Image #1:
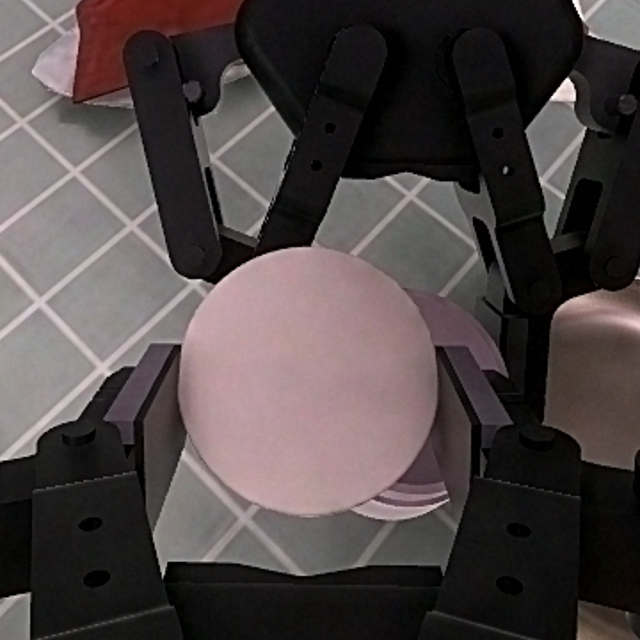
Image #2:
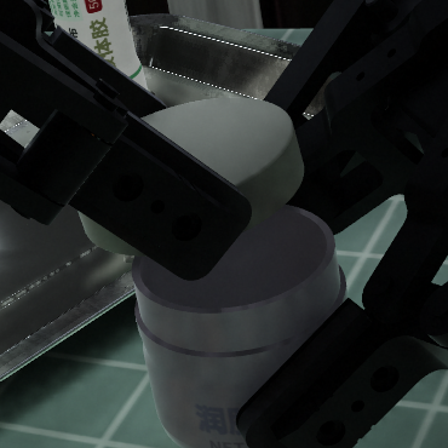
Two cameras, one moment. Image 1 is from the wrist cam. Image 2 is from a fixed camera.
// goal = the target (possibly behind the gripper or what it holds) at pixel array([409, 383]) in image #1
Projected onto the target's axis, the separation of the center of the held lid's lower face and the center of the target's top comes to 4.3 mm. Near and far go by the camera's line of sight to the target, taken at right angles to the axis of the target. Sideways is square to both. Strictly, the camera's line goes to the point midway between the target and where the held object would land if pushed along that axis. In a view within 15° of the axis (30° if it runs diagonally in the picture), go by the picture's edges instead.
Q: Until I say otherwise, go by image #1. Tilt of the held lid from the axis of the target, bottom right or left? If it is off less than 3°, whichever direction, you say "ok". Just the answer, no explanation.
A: ok
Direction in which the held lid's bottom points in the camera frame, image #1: [0.03, 0.45, 0.89]
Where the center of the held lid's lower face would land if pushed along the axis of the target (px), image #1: (306, 385)
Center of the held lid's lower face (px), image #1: (307, 380)
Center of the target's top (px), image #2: (231, 253)
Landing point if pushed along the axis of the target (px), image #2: (196, 210)
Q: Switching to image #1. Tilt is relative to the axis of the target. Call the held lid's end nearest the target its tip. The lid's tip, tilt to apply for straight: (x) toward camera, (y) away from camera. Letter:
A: x
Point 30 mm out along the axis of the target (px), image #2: (209, 134)
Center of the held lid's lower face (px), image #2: (192, 194)
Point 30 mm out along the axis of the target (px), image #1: (437, 341)
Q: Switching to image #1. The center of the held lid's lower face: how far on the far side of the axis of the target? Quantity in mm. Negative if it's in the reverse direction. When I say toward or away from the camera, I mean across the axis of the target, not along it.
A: -10.8
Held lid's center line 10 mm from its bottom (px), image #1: (307, 371)
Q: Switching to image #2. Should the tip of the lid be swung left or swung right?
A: It should be swung left.
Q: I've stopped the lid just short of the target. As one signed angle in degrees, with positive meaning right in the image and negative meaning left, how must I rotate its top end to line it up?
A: 5°
